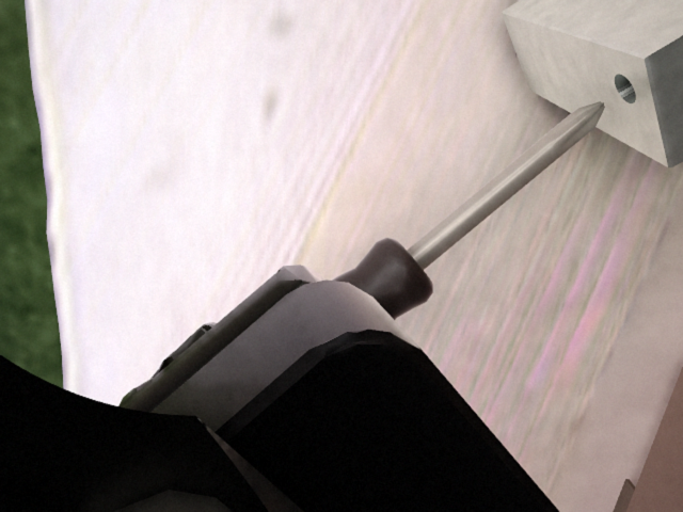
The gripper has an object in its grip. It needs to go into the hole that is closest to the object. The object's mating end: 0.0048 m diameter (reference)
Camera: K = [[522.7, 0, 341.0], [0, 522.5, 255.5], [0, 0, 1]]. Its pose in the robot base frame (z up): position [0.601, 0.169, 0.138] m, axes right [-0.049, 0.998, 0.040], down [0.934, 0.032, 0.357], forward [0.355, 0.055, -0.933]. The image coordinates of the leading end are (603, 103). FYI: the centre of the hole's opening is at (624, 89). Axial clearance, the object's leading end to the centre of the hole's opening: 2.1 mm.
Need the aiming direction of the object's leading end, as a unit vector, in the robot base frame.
[-0.65, 0.74, -0.18]
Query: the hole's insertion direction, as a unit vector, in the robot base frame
[-0.56, 0.83, 0.00]
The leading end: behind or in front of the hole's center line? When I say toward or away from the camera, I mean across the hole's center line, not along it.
behind
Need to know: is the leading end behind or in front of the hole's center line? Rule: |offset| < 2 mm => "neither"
behind
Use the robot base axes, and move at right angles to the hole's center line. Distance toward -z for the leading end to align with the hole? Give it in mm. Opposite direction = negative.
-5.0
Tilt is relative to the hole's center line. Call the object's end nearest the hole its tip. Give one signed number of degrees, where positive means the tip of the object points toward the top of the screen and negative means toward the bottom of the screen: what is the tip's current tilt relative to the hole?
10
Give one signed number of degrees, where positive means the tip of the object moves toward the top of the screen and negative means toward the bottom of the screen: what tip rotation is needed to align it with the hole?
-10
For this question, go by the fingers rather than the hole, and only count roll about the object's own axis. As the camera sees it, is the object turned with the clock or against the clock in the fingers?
with
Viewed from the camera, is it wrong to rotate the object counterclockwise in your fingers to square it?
No
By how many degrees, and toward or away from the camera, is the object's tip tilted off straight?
8 degrees, away from the camera.
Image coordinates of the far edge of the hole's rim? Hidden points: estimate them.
(618, 92)
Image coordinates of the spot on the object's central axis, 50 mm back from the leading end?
(392, 279)
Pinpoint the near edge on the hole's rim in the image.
(631, 84)
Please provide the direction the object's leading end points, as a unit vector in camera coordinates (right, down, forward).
[0.77, -0.64, -0.02]
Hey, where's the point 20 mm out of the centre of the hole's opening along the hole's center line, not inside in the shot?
(519, 150)
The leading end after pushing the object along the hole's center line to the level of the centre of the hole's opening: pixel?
(613, 97)
